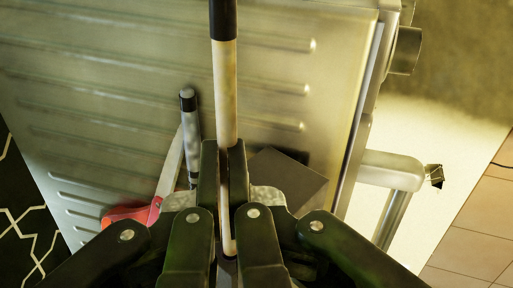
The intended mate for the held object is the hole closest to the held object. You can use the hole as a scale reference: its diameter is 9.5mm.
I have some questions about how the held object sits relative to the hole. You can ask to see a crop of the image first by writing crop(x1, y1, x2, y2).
crop(170, 188, 270, 288)
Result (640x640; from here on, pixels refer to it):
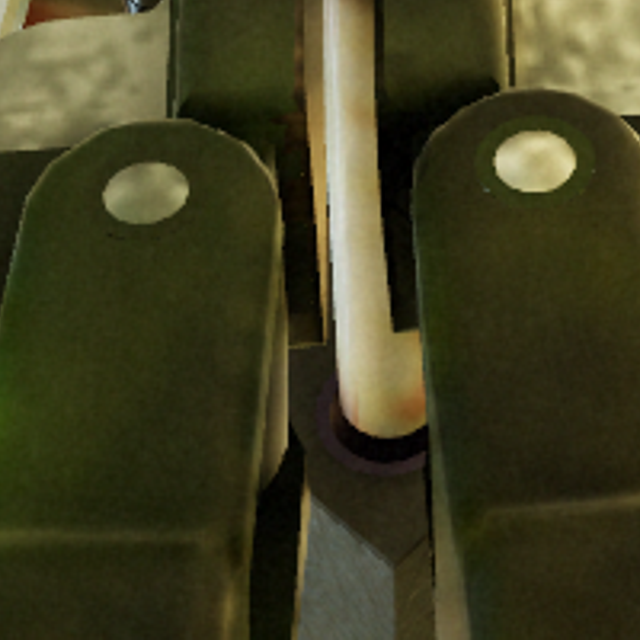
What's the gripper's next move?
It's lined up and straight, so slide it straight in.
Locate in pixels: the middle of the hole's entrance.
(387, 411)
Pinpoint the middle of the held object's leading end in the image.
(389, 398)
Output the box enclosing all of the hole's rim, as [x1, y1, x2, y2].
[330, 362, 445, 462]
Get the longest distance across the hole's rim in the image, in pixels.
116
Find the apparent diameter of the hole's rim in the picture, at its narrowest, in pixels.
100
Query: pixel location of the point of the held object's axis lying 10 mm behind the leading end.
(386, 319)
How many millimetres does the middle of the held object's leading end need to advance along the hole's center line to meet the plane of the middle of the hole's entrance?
2.4 mm
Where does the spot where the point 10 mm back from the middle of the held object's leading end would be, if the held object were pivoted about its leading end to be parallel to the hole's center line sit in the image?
(388, 323)
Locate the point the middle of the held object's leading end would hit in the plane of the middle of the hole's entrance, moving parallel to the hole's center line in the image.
(389, 415)
